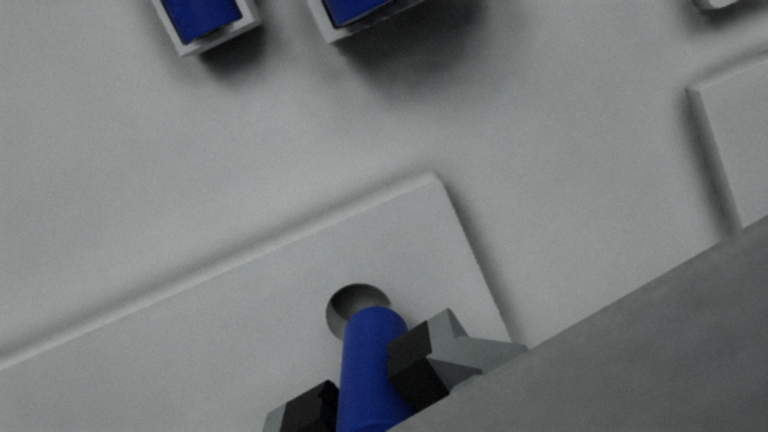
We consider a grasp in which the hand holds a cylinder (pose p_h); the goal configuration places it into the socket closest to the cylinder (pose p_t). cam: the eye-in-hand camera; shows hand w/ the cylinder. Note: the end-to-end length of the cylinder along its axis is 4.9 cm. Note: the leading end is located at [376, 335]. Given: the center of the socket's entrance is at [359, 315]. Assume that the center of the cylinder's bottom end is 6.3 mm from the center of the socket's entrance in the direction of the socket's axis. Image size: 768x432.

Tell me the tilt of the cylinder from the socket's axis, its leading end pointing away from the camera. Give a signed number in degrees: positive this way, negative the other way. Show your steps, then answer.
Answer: If it were straight, the cylinder would be seen about 26° from end-on
It's seen about 26° from end-on
Its back end leans 26 - 26 = 0°
Answer: 0
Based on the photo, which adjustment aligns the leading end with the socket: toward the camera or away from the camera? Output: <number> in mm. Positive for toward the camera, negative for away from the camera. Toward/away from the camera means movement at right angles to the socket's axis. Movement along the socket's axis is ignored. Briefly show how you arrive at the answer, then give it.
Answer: Leading end at [376, 335], socket at [359, 315]
Gap along the axis ≈ 6.3 mm
Pushed straight in, it lands at [376, 324]
Its miss has a component of 8.9 px away from the camera
Scale that way ≈ 3.66 px/mm
Offset = 8.9 / 3.66 = 2.4 mm
Answer: 2.4
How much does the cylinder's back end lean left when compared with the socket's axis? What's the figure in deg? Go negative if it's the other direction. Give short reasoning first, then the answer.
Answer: Leading end at [376, 335]
30 mm back along its center line: [377, 401]
If it were straight, that would be at [376, 401]
The difference has a component of 1.0 px right
At about 4.98 px/mm, that's 1.0 / 4.98 = 0.2 mm
Its back end leans asin(0.2 / 30) = 0° that way
Answer: 0
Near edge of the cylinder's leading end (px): [376, 305]
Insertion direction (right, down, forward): [-0.01, -0.27, 0.96]
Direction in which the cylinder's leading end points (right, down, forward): [-0.02, -0.27, 0.96]
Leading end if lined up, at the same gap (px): [359, 326]
